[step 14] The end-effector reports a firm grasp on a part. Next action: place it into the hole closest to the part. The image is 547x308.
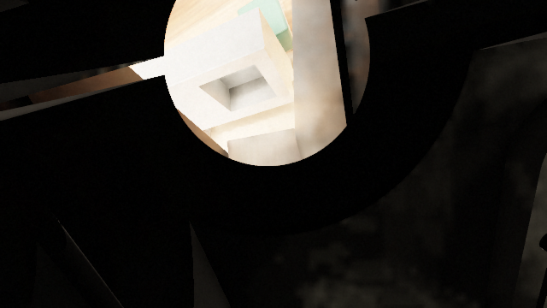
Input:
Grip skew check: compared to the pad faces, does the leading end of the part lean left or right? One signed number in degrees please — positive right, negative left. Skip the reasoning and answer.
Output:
0
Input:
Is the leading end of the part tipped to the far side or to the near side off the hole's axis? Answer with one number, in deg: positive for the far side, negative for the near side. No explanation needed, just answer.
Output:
5
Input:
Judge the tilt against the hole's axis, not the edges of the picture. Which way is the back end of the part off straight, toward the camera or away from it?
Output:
Toward the camera, by 5°.
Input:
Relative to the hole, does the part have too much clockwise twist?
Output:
Yes.
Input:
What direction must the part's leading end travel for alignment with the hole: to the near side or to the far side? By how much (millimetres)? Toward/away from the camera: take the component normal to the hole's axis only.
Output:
5.9 mm to the far side
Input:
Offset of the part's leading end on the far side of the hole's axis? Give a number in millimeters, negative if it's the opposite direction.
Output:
-5.9
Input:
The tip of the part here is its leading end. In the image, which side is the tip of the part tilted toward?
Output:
Left
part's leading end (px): [262, 146]
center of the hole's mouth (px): [241, 91]
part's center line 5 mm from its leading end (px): [264, 156]
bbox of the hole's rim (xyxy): [197, 64, 277, 111]
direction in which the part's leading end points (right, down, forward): [-0.20, -0.91, 0.37]
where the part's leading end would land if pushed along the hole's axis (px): [254, 84]
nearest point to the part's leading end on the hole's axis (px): [247, 152]
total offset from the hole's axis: 9.8 mm
